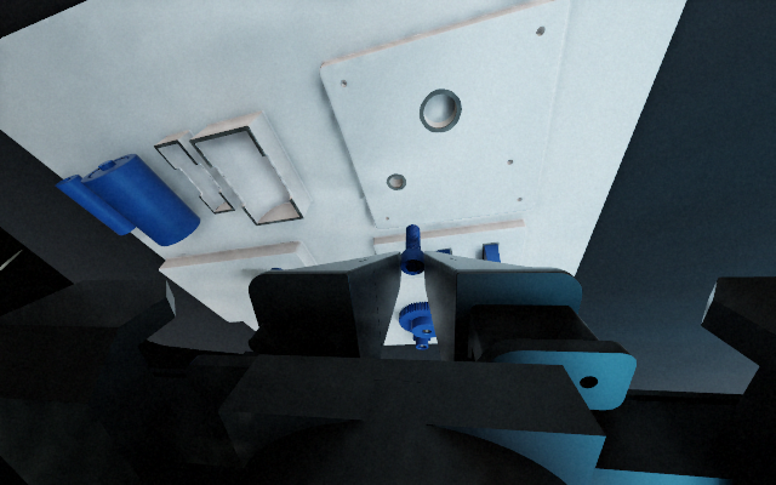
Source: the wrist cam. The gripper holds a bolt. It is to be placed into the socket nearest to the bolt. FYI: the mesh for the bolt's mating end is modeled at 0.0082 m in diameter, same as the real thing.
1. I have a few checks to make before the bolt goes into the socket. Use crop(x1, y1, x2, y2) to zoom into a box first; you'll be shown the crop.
crop(350, 150, 490, 290)
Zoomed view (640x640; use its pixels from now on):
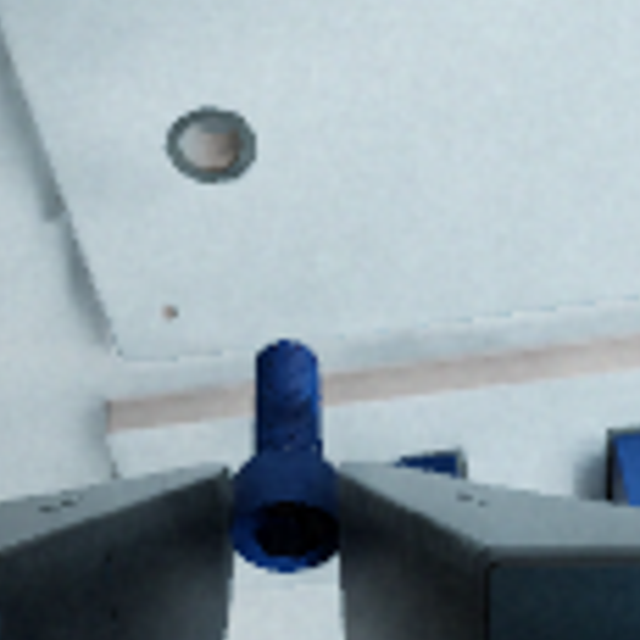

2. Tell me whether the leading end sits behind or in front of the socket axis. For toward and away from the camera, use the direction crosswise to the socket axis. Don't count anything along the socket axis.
Behind

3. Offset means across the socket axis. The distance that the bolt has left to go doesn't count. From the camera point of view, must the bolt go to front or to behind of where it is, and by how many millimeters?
To front, 8.5 mm

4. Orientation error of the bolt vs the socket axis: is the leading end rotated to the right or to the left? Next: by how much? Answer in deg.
0 degrees

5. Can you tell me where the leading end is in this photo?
[287, 363]

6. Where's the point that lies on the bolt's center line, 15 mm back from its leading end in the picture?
[286, 450]

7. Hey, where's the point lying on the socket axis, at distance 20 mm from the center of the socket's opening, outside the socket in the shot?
[204, 232]

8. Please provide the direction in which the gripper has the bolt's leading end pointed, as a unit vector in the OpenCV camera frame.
[0.07, -0.71, 0.70]

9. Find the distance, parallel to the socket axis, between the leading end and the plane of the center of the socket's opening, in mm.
35.1 mm

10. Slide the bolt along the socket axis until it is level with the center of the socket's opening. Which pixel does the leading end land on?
[288, 198]

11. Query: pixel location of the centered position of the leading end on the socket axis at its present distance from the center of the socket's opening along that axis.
[197, 308]
